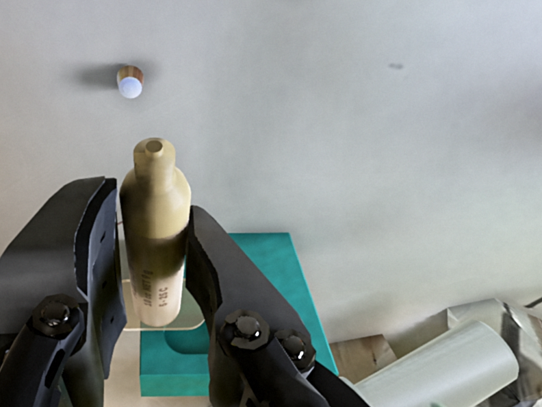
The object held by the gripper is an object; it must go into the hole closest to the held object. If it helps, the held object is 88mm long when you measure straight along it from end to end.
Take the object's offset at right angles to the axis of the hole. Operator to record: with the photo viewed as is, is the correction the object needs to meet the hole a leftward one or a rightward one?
Rightward
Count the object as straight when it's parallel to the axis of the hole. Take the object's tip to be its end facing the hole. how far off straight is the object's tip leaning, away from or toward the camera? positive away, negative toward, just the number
+12°
